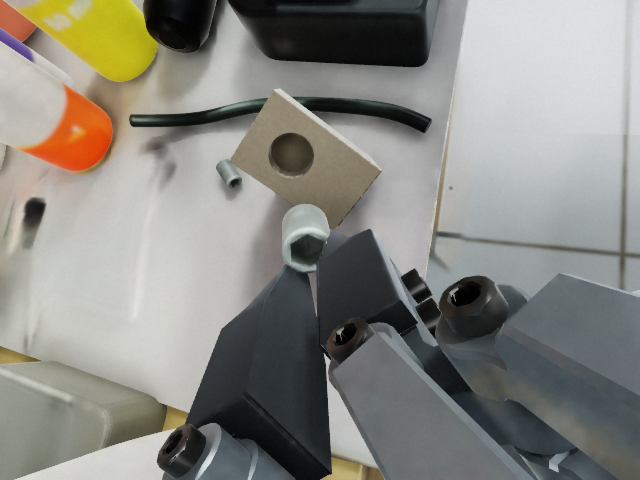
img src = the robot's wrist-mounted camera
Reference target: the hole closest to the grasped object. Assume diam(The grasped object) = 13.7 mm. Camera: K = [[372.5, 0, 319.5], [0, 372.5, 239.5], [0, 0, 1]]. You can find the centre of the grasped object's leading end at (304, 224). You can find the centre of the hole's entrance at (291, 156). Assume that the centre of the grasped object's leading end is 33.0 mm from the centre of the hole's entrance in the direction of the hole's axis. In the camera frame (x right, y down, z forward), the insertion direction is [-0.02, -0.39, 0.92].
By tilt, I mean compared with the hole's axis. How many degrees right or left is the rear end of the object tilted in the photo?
4° right.
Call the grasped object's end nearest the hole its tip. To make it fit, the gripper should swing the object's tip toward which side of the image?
Right
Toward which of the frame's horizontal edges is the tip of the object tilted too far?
Toward the top edge
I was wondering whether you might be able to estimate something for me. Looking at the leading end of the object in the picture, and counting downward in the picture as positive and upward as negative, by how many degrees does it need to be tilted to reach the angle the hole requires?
+5°
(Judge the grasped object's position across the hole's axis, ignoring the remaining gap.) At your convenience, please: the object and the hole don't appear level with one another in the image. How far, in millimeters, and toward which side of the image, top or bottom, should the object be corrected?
Toward the top, 14.6 mm
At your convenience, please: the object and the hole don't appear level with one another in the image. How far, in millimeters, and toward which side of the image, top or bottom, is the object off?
Toward the bottom, 14.6 mm
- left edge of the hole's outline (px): (268, 156)
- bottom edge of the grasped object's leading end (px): (305, 244)
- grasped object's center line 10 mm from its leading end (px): (306, 239)
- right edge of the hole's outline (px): (313, 156)
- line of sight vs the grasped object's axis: 25°
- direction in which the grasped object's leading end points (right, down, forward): [-0.08, -0.46, 0.88]
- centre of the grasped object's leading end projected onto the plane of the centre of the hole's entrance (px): (306, 194)
